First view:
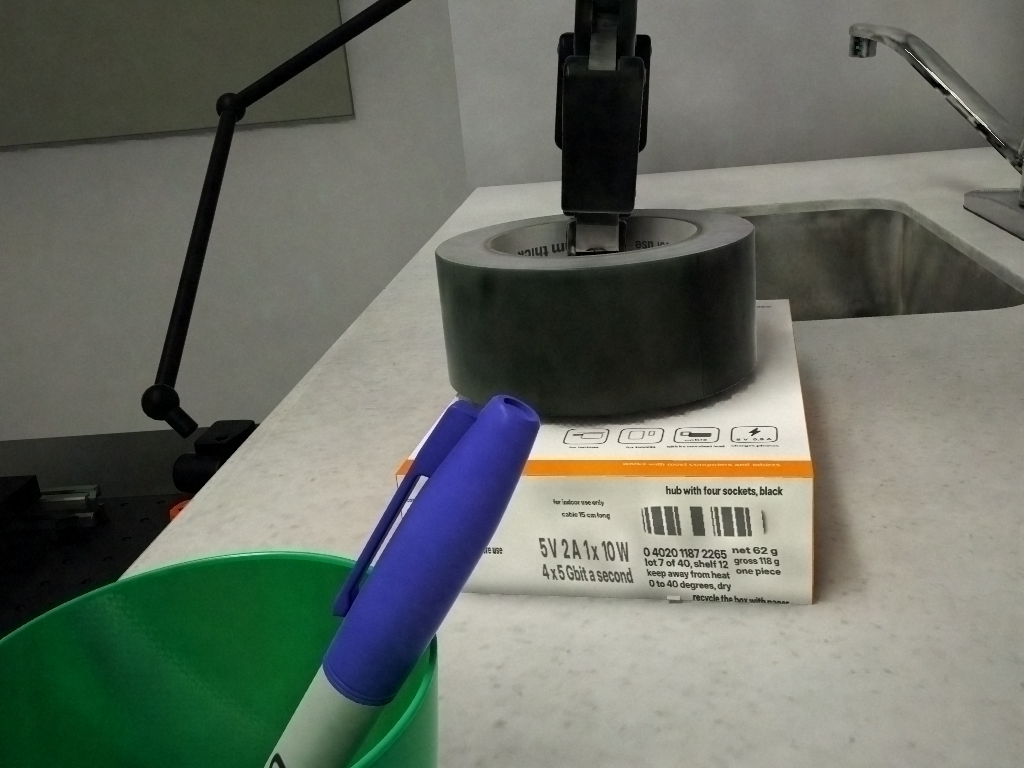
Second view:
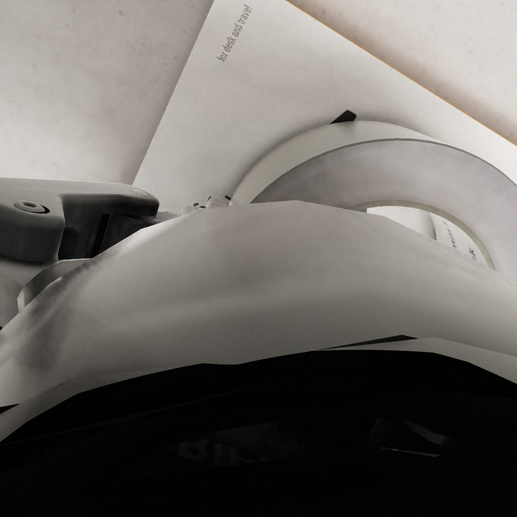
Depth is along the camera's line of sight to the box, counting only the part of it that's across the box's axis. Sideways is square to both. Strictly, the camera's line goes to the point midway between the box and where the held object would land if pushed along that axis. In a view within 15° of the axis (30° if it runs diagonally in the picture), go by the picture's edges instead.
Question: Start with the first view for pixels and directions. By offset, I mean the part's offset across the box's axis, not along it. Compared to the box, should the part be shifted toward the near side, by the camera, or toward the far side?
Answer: Toward the near side, 1 mm.
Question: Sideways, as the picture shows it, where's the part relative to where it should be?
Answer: Too far left
